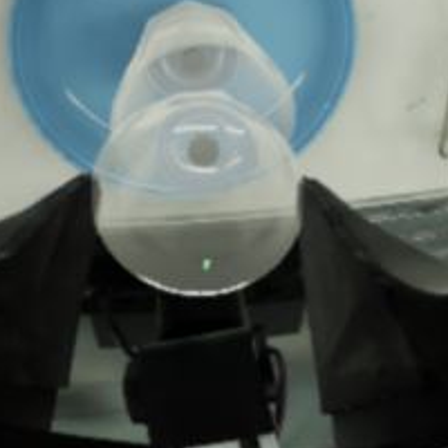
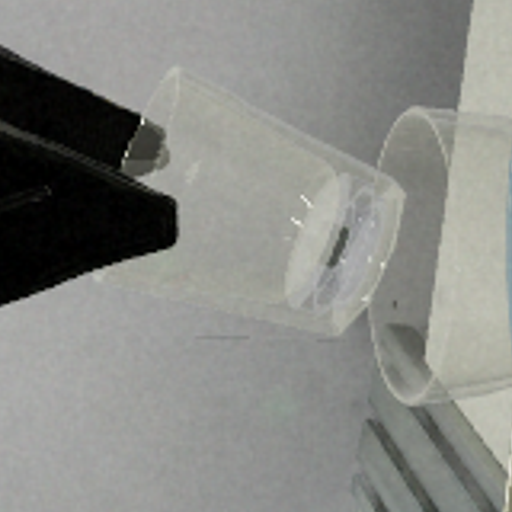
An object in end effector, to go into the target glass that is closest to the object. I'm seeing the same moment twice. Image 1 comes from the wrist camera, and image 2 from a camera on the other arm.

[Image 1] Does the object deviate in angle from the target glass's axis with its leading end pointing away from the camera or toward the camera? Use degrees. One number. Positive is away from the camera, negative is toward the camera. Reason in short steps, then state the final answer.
If it were straight, the object would be seen about 34° from end-on
It's seen about 15° from end-on
Its back end leans 34 - 15 = 19° toward the camera, so its leading end points away from the camera
So: 19
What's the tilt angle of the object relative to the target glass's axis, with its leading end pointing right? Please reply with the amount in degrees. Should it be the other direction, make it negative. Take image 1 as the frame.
4
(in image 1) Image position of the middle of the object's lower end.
(204, 142)
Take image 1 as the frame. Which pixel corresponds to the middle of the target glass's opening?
(204, 127)
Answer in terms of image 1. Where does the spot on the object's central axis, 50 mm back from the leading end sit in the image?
(199, 182)
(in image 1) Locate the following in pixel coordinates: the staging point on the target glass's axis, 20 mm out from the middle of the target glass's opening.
(209, 153)
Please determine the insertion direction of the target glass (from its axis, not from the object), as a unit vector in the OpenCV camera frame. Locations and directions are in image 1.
[-0.15, -0.47, 0.87]
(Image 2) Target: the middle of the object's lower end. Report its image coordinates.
(367, 258)
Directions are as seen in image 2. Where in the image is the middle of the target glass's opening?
(408, 257)
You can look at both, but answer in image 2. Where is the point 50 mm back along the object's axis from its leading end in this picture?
(198, 196)
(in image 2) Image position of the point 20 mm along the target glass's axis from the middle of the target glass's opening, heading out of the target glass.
(336, 257)
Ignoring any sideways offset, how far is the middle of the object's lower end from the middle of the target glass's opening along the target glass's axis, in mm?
11.2 mm
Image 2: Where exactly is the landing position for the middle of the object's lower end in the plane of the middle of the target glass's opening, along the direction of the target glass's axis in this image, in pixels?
(407, 257)
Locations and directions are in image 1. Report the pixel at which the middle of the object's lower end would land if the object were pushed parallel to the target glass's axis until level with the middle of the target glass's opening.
(202, 128)
